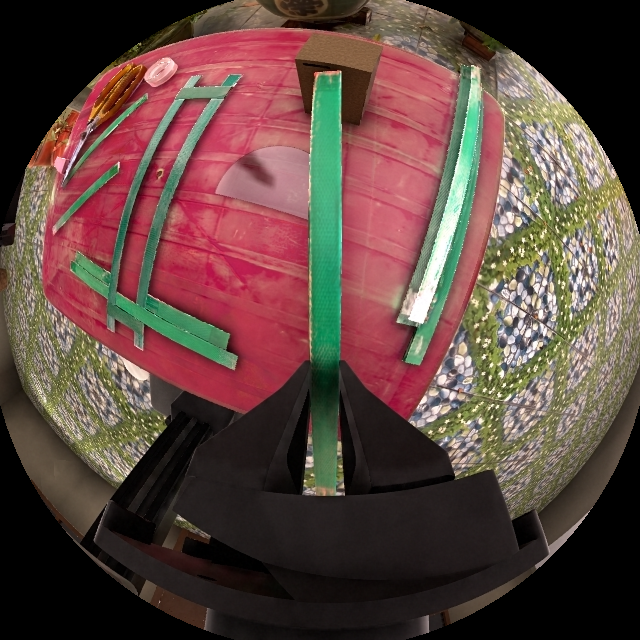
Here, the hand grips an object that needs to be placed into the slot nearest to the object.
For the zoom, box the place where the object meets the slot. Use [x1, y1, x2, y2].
[260, 40, 380, 160]
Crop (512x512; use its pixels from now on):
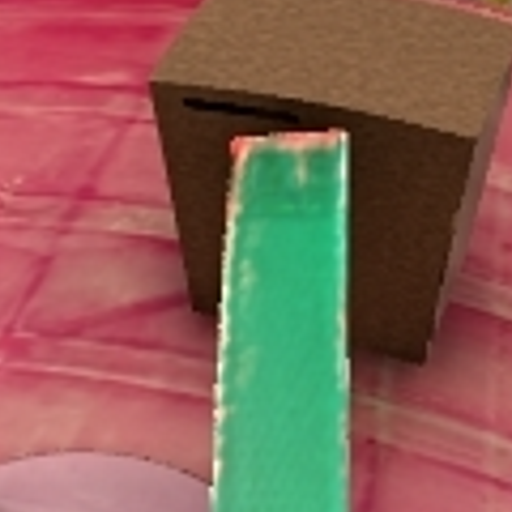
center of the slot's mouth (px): [240, 110]
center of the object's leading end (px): [289, 135]
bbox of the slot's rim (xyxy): [182, 98, 299, 123]
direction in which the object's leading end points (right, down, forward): [0.00, -0.97, -0.24]
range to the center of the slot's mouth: 16.7 cm
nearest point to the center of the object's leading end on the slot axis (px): [229, 129]
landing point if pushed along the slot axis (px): [299, 116]
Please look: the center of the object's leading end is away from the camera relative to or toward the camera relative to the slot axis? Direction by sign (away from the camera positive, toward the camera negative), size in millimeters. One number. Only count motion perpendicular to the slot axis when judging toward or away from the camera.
-3.5
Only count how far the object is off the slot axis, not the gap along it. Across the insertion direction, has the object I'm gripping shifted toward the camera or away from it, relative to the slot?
It has shifted toward the camera.
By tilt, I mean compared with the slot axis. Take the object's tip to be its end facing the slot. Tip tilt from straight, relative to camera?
8° away from the camera.
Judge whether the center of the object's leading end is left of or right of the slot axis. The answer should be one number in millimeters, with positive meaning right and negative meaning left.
7.8
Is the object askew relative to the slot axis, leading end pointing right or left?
left
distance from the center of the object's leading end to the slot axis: 8.5 mm
